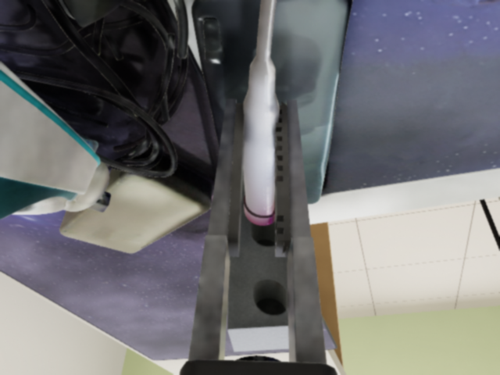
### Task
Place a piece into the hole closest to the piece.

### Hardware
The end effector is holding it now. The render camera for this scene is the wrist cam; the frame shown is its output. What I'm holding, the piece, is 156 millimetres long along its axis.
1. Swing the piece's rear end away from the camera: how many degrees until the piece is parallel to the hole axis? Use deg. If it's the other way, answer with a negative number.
-1

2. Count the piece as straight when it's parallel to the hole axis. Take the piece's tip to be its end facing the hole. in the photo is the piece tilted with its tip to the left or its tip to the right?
left

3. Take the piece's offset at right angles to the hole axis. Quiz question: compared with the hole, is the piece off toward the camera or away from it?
Toward it
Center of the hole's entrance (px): (265, 231)
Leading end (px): (259, 212)
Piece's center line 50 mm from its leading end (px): (262, 132)
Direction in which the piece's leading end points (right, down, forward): [0.00, 0.63, 0.77]
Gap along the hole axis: 19.3 mm
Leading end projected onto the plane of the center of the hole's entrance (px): (261, 234)
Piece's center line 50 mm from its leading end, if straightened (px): (254, 134)
